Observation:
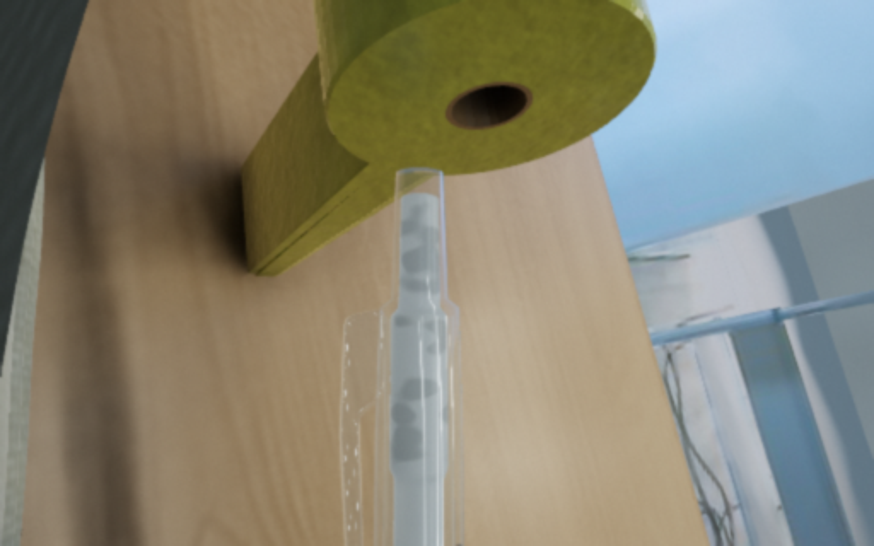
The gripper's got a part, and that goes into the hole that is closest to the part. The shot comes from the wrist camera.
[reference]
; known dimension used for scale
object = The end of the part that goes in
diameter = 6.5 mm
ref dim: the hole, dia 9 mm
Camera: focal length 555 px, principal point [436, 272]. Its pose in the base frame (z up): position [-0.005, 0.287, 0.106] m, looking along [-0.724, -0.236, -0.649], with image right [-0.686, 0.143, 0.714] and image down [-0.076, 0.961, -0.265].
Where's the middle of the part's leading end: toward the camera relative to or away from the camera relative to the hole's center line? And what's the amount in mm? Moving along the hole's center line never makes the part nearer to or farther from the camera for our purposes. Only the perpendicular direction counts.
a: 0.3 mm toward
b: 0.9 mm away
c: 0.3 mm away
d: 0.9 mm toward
b
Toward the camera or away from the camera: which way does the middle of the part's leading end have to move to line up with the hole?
toward
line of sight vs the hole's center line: 61°
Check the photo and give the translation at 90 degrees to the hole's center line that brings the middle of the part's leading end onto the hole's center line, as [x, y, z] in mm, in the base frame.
[-5.0, 0.0, 7.8]
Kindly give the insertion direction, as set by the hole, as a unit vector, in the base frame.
[0.00, -1.00, 0.00]
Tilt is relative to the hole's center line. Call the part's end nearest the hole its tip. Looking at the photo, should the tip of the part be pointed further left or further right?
It should be pointed further left.
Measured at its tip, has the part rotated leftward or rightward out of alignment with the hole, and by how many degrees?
Rightward, 9°
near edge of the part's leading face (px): [416, 164]
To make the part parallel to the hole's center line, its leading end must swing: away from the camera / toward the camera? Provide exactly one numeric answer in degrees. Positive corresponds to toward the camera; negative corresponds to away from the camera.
-8
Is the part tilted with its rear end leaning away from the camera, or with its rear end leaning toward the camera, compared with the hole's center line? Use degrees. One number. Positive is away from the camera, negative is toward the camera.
8
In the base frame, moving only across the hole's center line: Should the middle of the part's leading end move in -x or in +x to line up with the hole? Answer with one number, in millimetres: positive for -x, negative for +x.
5.0
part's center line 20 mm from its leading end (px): [419, 342]
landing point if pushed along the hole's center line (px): [412, 125]
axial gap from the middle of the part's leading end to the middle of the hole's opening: 6.0 mm
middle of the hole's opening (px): [488, 107]
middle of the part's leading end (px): [419, 171]
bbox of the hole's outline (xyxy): [451, 85, 526, 127]
